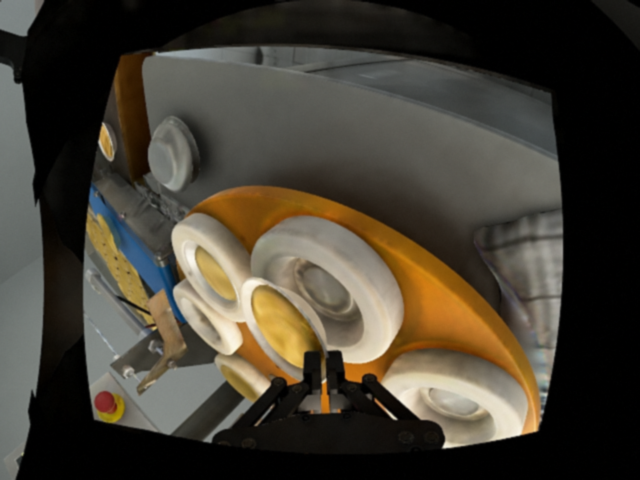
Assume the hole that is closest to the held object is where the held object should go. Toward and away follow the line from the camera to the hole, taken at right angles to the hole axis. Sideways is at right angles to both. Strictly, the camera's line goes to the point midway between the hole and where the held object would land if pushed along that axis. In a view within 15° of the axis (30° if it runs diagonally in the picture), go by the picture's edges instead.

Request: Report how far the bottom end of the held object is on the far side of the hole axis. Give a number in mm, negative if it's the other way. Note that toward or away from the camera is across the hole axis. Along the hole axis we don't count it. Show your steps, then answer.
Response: Leading end at x=297, y=321, hole at x=313, y=306
Gap along the axis ≈ 12.0 mm
Pushed straight in, it lands at x=308, y=309
Its miss has a component of 5.6 px away from the camera
Scale that way ≈ 0.84 px/mm
Offset = 5.6 / 0.84 = 6.7 mm
Answer: 6.7
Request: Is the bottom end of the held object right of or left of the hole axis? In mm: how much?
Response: left, 0.3 mm
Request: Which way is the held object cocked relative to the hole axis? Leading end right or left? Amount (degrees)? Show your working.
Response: Leading end at x=297, y=321
10 mm back along its center line: x=285, y=330
If it were straight, that would be at x=286, y=332
The difference has a component of 2.2 px left
At about 1.69 px/mm, that's 2.2 / 1.69 = 1.3 mm
Its tail end leans asin(1.3 / 10) = 7° that way, so its leading end points right
Answer: right, 7 degrees
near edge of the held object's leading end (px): x=312, y=306
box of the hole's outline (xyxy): [269, 257, 363, 347]
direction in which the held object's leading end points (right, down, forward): [0.66, -0.39, 0.64]
